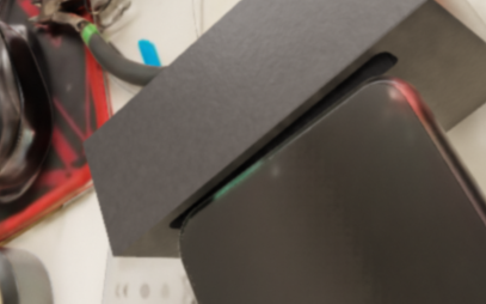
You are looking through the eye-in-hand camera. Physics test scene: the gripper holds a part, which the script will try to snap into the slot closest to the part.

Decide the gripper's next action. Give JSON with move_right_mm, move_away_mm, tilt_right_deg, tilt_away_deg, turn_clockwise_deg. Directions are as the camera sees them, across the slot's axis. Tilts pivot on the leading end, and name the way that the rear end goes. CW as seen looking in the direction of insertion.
{"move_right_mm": -0.2, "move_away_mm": 3.4, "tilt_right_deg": -1, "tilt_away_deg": -5, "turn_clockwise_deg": -2}
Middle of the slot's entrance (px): (279, 146)
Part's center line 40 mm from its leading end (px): (352, 293)
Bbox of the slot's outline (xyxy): [169, 52, 397, 229]
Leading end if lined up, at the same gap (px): (282, 153)
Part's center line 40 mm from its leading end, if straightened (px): (348, 291)
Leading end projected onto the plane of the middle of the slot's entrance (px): (277, 140)
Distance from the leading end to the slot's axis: 3 mm
